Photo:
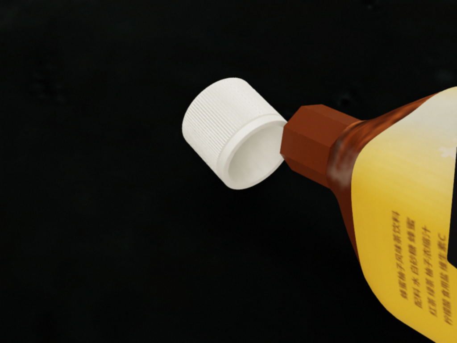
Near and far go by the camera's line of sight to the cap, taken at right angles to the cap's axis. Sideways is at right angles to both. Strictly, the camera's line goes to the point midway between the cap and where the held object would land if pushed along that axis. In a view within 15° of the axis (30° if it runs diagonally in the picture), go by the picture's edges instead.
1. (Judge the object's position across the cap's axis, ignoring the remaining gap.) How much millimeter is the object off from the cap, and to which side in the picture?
15.5 mm to the right
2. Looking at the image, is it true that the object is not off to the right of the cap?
No
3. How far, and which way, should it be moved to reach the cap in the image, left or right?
15.5 mm left
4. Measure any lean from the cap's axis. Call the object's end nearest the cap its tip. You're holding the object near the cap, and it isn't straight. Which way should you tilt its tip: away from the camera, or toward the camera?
toward
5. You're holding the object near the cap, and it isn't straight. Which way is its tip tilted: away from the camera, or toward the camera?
away
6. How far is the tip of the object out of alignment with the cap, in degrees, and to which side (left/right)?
14 degrees, left
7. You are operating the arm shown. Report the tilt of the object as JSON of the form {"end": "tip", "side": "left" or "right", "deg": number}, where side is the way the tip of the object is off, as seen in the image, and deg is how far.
{"end": "tip", "side": "left", "deg": 14}
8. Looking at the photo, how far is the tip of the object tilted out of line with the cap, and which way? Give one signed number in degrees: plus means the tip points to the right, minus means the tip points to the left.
-14°
